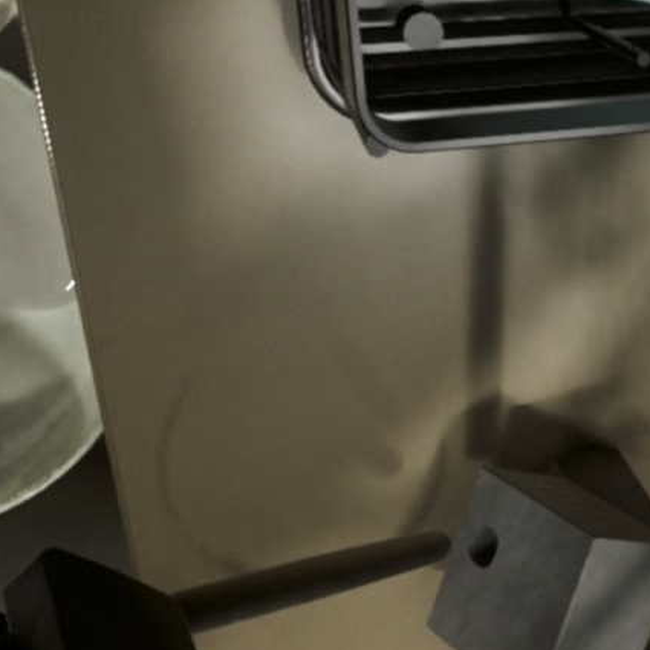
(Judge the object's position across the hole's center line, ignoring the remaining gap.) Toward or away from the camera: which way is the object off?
Away from the camera
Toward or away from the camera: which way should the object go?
Toward the camera
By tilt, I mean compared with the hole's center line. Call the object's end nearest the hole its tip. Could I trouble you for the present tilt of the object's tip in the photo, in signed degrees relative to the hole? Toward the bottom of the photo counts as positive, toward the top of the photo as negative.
-5°
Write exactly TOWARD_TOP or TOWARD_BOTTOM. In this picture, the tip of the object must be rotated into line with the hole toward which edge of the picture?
TOWARD_BOTTOM
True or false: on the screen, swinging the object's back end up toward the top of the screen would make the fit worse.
False
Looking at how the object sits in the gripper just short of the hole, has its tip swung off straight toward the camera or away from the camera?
Its tip has swung 36° away from the camera.
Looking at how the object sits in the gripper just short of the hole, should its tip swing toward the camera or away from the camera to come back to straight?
Its tip should swing 36° toward the camera.
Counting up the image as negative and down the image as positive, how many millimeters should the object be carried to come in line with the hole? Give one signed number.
-1 mm
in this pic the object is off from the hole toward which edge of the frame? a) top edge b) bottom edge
b
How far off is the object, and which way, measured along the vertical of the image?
1 mm toward the bottom
